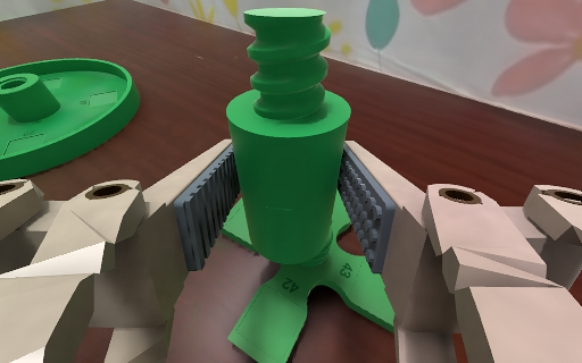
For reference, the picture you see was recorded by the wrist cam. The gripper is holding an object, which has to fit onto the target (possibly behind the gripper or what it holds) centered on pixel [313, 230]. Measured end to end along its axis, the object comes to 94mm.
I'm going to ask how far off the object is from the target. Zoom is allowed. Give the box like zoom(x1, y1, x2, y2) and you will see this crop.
zoom(160, 90, 370, 300)
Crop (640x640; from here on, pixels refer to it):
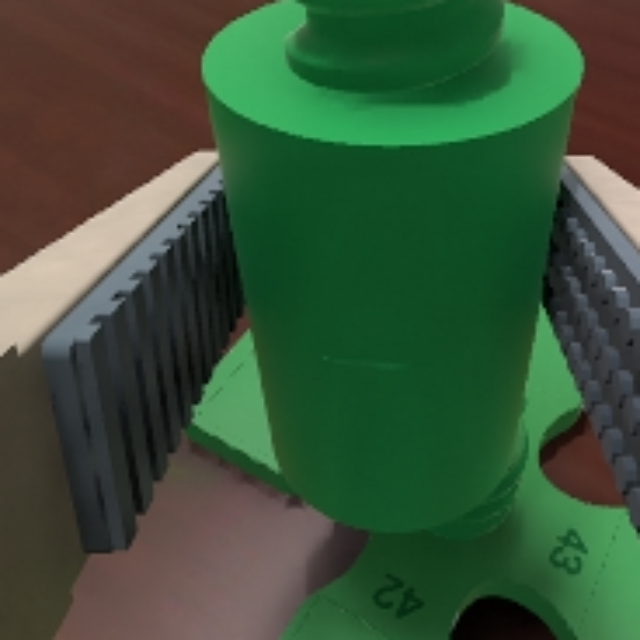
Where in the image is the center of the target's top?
[467, 430]
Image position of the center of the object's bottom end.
[394, 421]
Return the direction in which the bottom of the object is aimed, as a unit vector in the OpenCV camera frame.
[0.00, 0.75, 0.66]
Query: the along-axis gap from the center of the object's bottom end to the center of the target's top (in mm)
11.5 mm
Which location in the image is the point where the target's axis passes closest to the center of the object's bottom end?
[473, 399]
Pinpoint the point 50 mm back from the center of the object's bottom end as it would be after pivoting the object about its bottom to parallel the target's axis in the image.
[400, 215]
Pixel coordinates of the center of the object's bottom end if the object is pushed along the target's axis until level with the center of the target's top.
[393, 452]
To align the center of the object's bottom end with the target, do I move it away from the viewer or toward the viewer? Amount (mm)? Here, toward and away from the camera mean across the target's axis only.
away, 6.4 mm
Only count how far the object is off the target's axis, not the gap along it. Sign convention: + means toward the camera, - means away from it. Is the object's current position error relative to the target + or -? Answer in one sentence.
The error is +.
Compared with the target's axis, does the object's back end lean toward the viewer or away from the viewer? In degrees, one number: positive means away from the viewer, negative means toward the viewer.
8
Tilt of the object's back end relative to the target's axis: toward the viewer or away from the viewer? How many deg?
away, 8°
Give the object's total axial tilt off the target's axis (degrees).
9°
